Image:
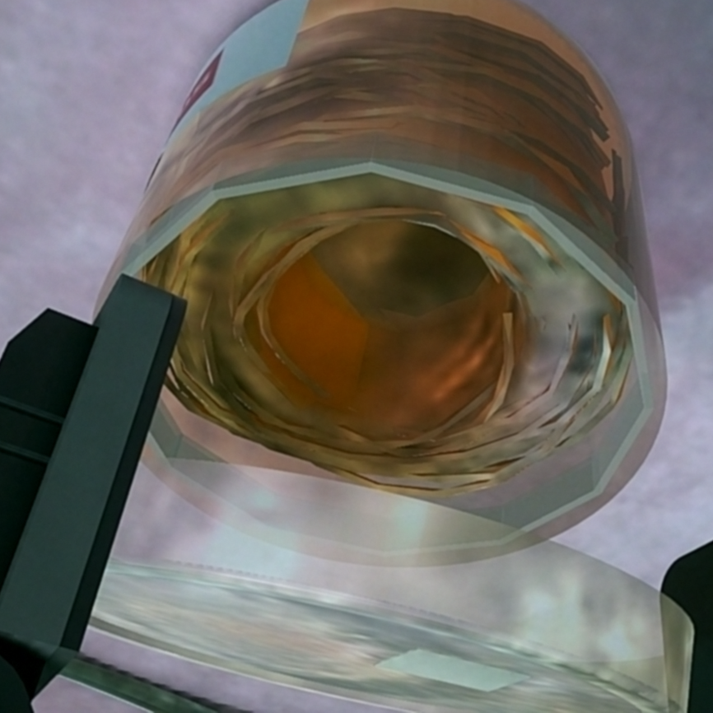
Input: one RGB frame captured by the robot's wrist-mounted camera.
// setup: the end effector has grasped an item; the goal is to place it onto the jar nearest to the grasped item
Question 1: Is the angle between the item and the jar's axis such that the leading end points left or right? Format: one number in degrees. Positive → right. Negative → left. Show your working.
Leading end at (356, 579)
10 mm back along its center line: (338, 655)
If it were straight, that would be at (346, 646)
The difference has a component of 6.9 px left
At about 7.84 px/mm, that's 6.9 / 7.84 = 0.9 mm
Its tail end leans asin(0.9 / 10) = 5° that way, so its leading end points right
So: 5

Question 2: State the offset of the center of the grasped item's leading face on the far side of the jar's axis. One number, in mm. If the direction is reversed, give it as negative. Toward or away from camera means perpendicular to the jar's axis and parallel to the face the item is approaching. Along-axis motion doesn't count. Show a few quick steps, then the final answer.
Leading end at (356, 579), jar at (379, 393)
Gap along the axis ≈ 27.3 mm
Pushed straight on, it lands at (377, 427)
Its miss has a component of 34.0 px farther from the camera
Scale that way ≈ 4.54 px/mm
Offset = 34.0 / 4.54 = 7.5 mm
So: 7.5

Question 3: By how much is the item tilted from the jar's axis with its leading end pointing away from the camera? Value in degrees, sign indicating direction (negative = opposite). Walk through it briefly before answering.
If it were straight, the item would be seen about 56° from end-on
It's seen about 79° from end-on
Its tail end leans 79 - 56 = 23° farther from the camera, so its leading end points closer to the camera
So: -23
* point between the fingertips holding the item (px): (468, 426)
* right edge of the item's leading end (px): (677, 650)
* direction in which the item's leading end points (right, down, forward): [0.19, -0.88, 0.44]
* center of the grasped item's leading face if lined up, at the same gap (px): (356, 545)
